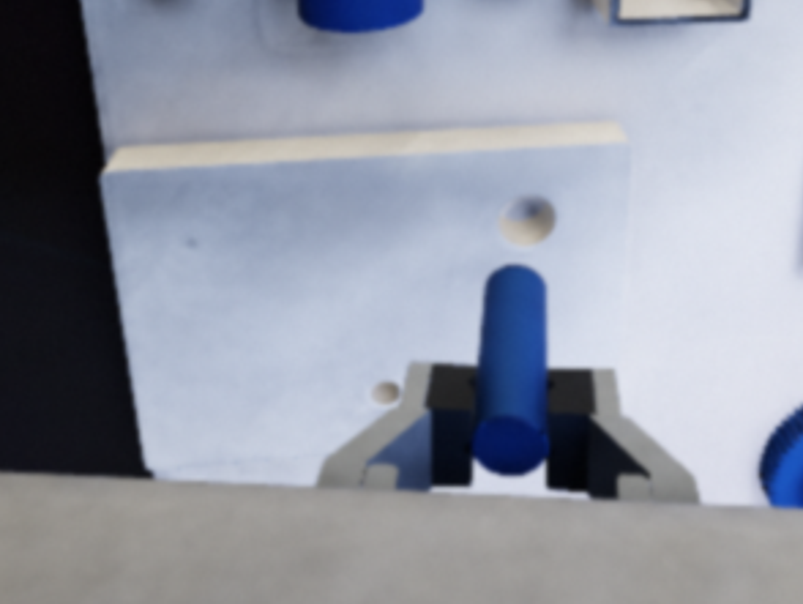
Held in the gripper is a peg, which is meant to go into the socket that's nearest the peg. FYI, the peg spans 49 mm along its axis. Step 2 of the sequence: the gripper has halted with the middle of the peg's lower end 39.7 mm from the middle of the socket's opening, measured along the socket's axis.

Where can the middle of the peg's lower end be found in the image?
[515, 289]
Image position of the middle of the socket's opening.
[527, 221]
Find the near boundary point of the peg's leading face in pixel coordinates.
[508, 263]
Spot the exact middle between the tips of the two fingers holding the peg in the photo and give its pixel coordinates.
[512, 389]
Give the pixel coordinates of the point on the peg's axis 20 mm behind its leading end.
[513, 345]
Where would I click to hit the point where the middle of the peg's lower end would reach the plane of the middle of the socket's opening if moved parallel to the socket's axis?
[496, 205]
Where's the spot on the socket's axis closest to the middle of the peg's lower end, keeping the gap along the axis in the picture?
[551, 307]
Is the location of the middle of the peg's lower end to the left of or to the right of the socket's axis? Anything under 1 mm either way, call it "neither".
left
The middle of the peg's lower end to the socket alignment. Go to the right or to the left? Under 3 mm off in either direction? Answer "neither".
right
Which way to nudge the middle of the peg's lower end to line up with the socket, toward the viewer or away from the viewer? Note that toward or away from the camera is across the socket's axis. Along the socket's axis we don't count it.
away
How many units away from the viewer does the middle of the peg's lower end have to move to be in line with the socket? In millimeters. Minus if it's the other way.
8.0
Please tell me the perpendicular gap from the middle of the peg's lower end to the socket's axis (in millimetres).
11.1
